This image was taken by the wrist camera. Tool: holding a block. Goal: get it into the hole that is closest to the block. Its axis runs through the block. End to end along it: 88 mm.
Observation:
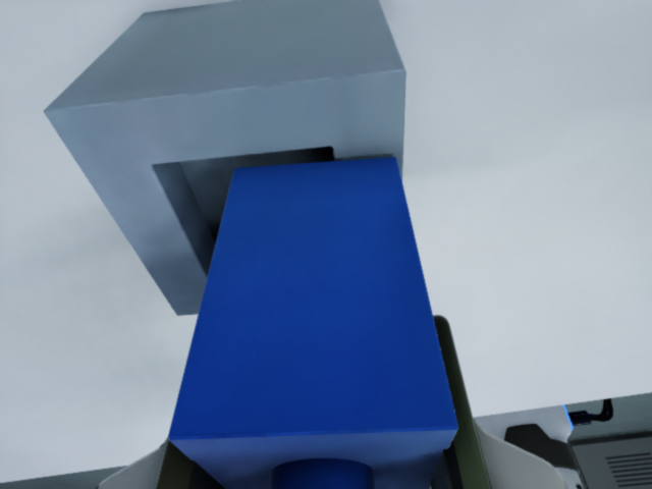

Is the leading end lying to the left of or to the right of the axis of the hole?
right
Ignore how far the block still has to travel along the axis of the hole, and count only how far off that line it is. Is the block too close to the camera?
Yes.
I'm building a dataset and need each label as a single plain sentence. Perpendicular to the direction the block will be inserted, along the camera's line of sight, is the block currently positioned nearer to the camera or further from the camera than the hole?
It is positioned nearer to the camera.
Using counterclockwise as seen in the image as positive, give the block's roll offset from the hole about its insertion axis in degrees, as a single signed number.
-2
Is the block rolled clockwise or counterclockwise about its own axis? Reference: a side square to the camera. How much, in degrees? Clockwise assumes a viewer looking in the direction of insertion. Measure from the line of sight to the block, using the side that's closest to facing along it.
counterclockwise, 5°
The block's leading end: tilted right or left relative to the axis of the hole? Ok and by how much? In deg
0°
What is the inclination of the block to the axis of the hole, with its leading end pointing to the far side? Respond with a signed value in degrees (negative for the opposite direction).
-1
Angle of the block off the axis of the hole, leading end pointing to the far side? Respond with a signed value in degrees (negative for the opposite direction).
-1
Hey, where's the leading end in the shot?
(321, 221)
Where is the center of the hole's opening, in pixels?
(261, 224)
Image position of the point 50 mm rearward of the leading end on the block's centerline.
(321, 374)
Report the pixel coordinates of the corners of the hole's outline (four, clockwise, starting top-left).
(149, 164), (333, 145), (346, 270), (208, 281)
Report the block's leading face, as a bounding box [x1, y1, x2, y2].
[233, 155, 397, 270]
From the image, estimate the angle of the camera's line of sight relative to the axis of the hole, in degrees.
43°
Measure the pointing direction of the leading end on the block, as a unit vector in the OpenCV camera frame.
[-0.01, -0.73, 0.68]
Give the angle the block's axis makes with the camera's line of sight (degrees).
43°
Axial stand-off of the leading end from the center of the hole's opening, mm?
1.9 mm
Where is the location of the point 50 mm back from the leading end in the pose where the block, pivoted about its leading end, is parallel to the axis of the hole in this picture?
(322, 371)
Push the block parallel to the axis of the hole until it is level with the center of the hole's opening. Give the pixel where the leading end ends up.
(321, 217)
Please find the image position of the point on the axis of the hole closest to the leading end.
(260, 228)
